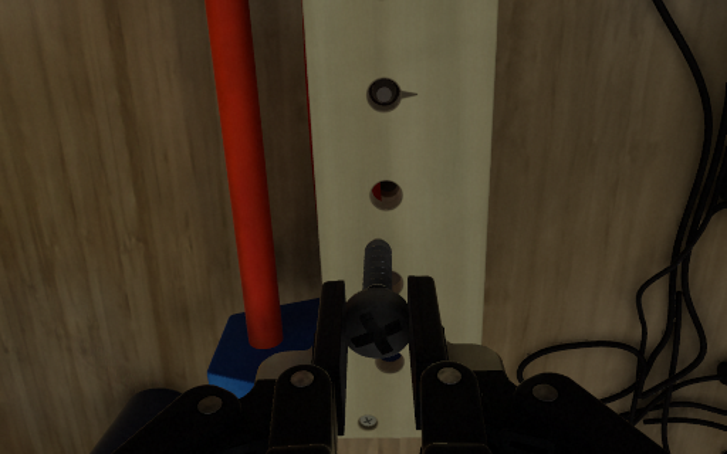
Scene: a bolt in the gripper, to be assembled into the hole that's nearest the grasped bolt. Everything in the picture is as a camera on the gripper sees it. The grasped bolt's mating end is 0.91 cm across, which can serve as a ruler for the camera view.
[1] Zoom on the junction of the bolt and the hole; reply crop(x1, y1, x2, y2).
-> crop(310, 170, 460, 320)
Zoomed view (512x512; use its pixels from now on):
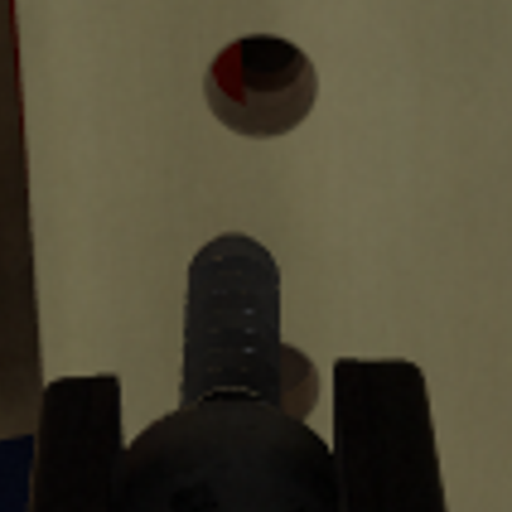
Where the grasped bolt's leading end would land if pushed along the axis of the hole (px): (237, 99)
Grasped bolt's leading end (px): (233, 255)
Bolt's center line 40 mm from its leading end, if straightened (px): (228, 466)
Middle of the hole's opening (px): (261, 86)

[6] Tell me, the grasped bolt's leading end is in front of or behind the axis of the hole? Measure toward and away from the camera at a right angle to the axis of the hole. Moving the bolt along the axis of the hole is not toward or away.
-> Behind
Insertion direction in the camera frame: [0.03, -0.42, 0.91]
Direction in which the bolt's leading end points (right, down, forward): [0.03, -0.46, 0.89]

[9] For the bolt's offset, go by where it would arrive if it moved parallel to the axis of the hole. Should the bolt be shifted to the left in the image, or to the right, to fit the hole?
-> It should be shifted to the right.

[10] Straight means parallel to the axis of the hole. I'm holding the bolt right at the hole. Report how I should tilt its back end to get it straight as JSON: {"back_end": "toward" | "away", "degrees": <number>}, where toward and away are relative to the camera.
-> {"back_end": "toward", "degrees": 2.7}
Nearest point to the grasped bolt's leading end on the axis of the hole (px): (260, 240)
